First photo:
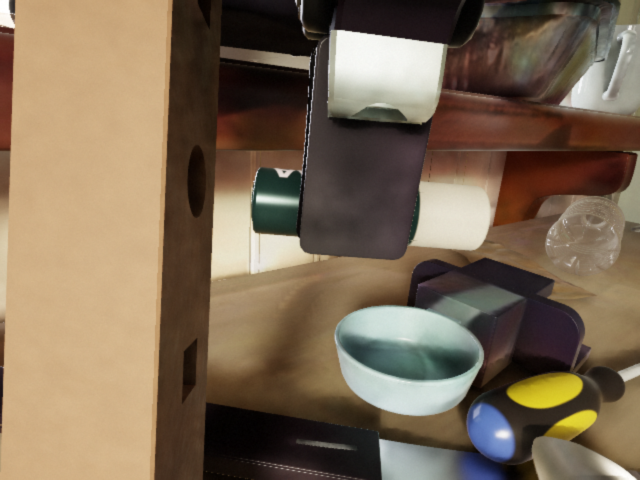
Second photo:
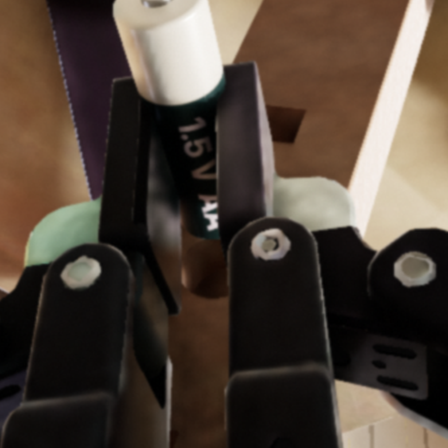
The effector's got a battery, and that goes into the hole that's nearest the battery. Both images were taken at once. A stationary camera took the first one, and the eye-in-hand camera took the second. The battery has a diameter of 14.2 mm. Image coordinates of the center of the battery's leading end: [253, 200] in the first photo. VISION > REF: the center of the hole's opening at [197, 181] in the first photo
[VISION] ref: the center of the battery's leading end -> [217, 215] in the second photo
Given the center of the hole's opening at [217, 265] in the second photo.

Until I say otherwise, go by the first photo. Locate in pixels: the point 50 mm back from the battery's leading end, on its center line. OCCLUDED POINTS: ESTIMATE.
[480, 219]
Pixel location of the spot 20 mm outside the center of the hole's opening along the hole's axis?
[290, 186]
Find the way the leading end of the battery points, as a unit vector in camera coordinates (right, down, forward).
[-0.99, -0.08, -0.06]
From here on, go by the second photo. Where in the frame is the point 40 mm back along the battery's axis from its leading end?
[171, 46]
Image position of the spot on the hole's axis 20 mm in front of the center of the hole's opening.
[197, 201]
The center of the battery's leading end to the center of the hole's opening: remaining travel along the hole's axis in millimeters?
12.3 mm
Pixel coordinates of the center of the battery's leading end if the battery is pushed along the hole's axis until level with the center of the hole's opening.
[228, 253]
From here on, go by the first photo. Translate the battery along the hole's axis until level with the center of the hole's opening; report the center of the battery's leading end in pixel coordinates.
[195, 197]
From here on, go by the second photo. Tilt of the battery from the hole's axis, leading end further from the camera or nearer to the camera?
Nearer
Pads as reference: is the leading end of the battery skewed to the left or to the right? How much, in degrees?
0 deg
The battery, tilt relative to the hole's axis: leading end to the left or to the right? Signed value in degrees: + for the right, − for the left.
-1
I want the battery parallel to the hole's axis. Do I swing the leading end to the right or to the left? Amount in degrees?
Right, 1 deg
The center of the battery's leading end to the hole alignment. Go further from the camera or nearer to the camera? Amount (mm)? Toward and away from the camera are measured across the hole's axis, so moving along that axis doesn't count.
Nearer, 2.2 mm
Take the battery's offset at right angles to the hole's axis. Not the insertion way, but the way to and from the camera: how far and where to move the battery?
2.2 mm closer to the camera
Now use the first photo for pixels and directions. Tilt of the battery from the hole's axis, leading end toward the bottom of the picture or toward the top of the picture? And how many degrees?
Up, 2 deg
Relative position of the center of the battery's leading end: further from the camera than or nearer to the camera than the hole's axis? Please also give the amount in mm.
Nearer, 1.5 mm
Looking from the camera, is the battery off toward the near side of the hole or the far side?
Near side
